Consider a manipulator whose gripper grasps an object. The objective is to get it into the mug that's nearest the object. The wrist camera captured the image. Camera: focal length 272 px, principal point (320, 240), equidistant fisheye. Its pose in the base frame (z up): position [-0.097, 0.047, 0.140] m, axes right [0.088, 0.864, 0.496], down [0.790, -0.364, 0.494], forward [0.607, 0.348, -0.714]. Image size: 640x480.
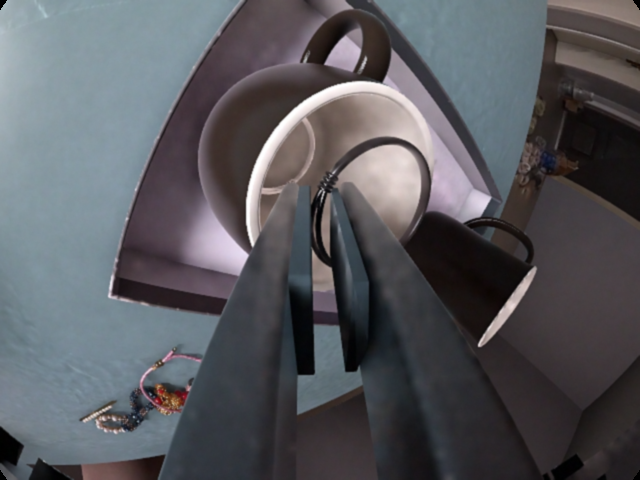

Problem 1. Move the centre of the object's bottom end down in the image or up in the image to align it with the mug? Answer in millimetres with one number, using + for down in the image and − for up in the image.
0
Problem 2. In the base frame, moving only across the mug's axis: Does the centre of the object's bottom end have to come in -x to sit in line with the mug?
yes
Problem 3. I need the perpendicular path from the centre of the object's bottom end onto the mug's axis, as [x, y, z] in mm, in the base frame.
[-2.5, -2.1, 0.0]
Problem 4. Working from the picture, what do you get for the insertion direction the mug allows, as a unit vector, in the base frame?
[0.00, 0.00, -1.00]
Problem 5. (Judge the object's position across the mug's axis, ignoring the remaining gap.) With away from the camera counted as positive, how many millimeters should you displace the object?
-3 mm
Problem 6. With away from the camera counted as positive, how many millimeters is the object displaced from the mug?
3 mm
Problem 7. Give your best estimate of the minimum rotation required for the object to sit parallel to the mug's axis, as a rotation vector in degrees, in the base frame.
[-1, 0, 0]
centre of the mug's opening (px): (360, 200)
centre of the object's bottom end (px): (371, 208)
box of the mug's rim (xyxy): [258, 93, 429, 285]
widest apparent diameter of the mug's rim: 205 px
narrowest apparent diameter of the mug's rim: 152 px
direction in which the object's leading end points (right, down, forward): [-0.48, -0.49, 0.72]
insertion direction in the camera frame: [-0.50, -0.49, 0.71]
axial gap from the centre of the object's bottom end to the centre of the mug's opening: 3 mm
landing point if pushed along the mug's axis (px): (366, 205)
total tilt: 1°
